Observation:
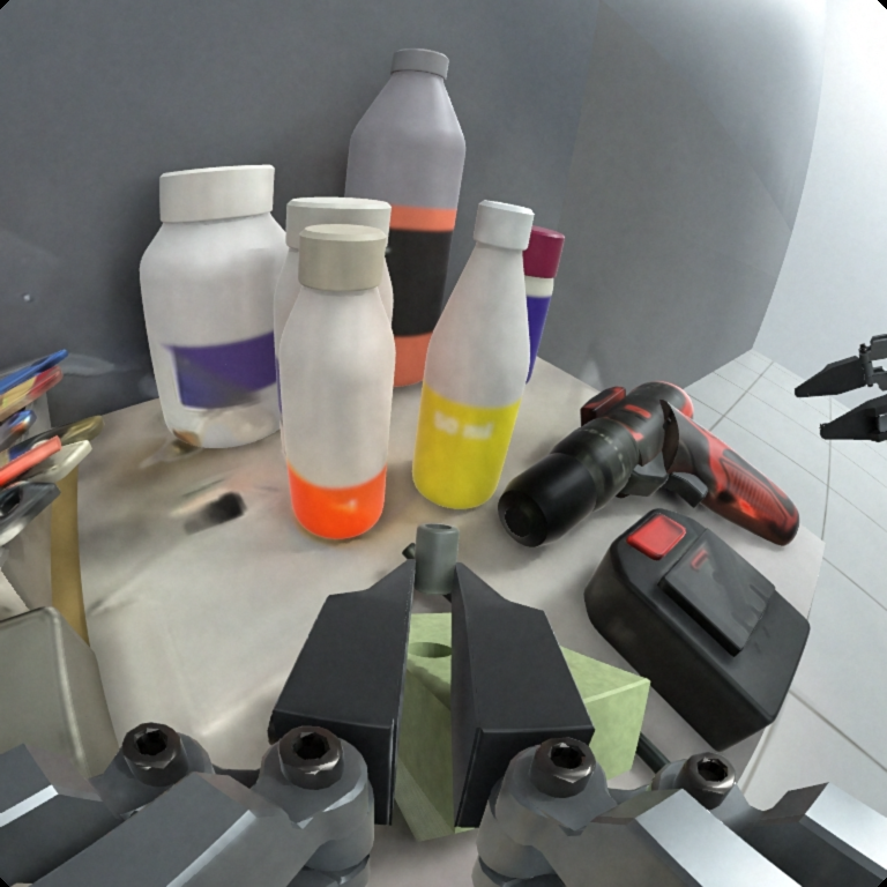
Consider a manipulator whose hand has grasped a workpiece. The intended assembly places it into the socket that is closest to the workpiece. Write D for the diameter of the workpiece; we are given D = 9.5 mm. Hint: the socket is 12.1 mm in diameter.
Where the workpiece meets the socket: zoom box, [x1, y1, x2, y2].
[300, 530, 500, 730]
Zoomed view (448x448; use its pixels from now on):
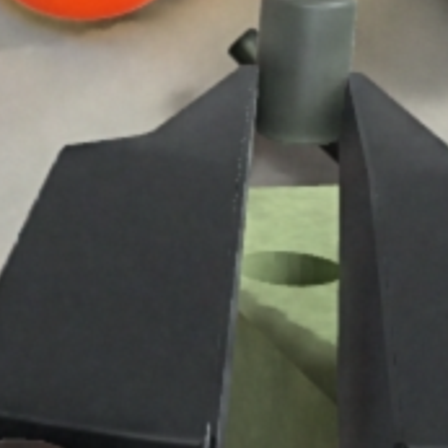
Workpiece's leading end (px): [297, 131]
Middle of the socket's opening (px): [288, 267]
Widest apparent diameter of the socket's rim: 112 px
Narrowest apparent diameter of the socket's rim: 35 px
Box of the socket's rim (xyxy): [232, 251, 344, 286]
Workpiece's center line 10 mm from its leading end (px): [305, 37]
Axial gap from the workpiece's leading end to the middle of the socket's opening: 16.5 mm
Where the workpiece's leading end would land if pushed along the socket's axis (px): [285, 282]
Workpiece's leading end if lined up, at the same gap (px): [299, 123]

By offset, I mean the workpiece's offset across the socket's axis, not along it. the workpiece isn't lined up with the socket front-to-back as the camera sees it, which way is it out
forward, toward the camera

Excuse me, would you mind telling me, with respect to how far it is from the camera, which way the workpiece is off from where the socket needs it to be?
Too near the camera

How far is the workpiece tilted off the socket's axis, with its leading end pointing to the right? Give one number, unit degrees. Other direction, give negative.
-1

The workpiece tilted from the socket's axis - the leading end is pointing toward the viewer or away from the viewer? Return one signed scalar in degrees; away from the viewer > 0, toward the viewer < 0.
9
